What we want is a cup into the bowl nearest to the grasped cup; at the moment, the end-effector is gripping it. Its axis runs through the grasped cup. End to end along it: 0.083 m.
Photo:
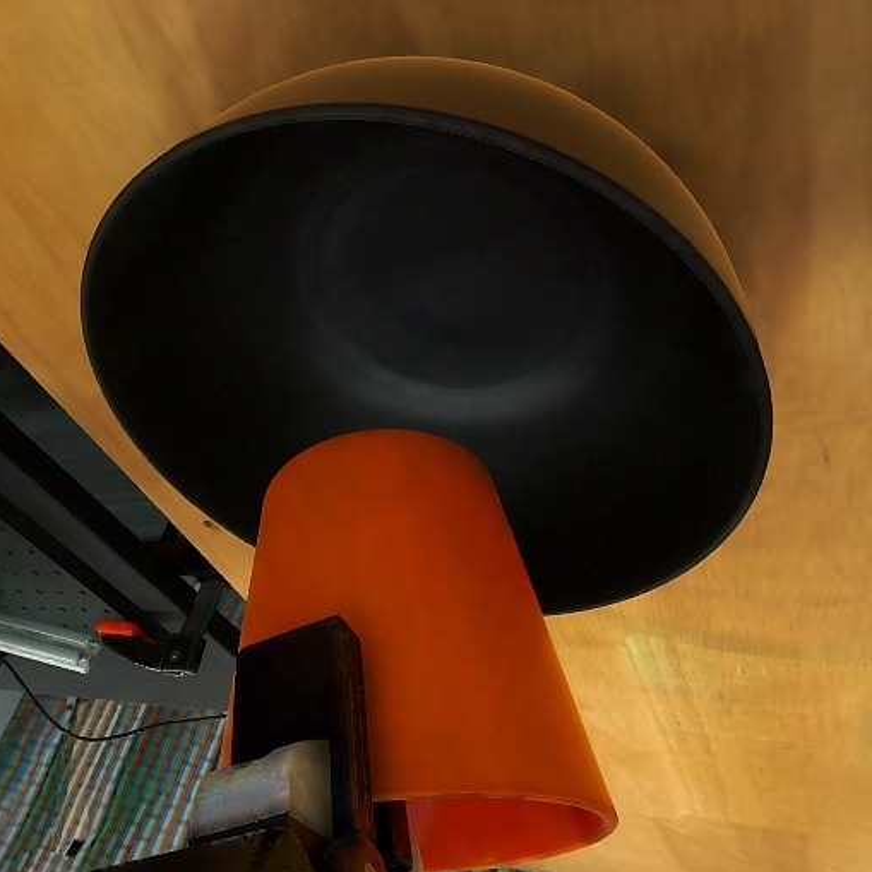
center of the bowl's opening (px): (389, 447)
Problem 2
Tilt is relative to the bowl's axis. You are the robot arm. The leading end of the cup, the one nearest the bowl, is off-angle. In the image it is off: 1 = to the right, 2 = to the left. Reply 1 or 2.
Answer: 2
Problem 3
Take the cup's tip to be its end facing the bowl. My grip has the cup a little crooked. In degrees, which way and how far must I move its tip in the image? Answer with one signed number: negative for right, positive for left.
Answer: -20°
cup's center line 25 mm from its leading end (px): (384, 582)
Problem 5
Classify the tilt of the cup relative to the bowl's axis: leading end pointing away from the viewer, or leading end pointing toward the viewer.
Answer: away
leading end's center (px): (377, 495)
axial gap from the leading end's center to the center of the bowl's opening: 14.2 mm
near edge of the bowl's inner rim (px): (496, 145)
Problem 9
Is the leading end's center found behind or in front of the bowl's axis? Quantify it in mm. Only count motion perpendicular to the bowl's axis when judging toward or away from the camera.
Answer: 1.7 mm behind
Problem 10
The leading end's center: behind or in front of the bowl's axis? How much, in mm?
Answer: 1.7 mm behind
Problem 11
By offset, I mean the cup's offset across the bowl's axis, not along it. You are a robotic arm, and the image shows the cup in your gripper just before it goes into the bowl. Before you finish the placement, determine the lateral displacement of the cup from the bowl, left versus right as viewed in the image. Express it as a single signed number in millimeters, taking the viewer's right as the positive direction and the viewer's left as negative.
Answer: +1.2 mm
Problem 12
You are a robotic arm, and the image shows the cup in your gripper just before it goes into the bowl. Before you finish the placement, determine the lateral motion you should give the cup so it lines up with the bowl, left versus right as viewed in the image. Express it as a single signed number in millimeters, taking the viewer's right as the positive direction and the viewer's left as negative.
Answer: -1.2 mm
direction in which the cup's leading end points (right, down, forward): [-0.04, -0.85, 0.53]
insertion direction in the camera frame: [0.31, -0.81, 0.49]
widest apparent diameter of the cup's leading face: 217 px
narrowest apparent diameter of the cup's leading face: 126 px
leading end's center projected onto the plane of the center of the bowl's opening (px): (392, 452)
